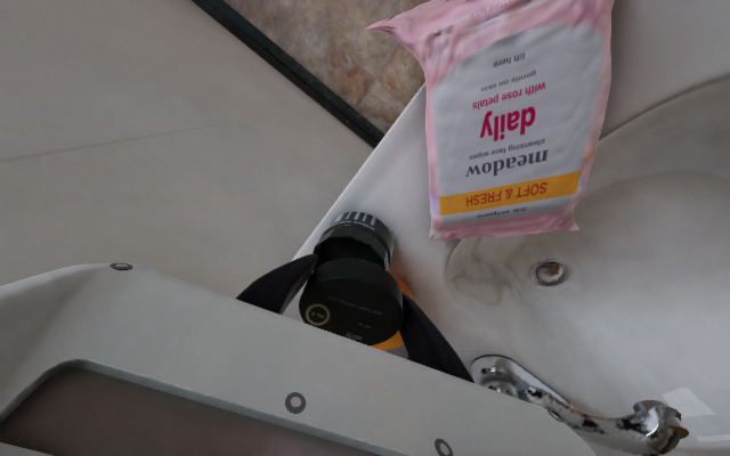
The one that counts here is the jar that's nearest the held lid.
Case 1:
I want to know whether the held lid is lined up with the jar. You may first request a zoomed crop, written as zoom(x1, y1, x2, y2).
zoom(290, 180, 490, 380)
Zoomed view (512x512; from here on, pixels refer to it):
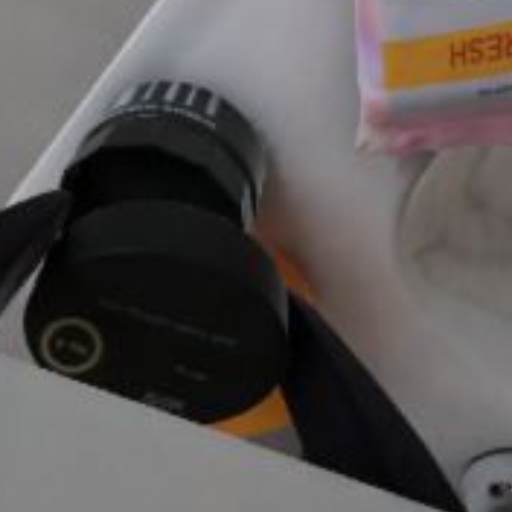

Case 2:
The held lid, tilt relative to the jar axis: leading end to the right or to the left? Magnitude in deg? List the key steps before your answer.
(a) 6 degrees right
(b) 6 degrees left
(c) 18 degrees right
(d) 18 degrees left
Leading end at (163, 295)
10 mm back along its center line: (158, 321)
If it were straight, that would be at (154, 320)
The difference has a component of 4.0 px to the right
At about 3.51 px/mm, that's 4.0 / 3.51 = 1.1 mm
Its rear end leans asin(1.1 / 10) = 6° that way, so its leading end points to the left
Final answer: b

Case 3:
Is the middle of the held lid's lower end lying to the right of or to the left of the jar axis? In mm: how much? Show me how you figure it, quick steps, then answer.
Leading end at (163, 295), jar at (147, 228)
Gap along the axis ≈ 21.5 mm
Pushed straight on, it lands at (179, 247)
Its miss has a component of 36.3 px to the right
Scale that way ≈ 3.04 px/mm
Offset = 36.3 / 3.04 = 11.9 mm
Final answer: 11.9 mm right

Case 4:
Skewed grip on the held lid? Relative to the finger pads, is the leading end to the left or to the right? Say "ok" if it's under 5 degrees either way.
ok
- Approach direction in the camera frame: [0.21, -0.49, 0.85]
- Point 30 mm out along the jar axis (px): (119, 296)
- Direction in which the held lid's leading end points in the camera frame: [0.10, -0.52, 0.85]
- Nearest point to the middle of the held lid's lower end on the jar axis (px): (128, 275)
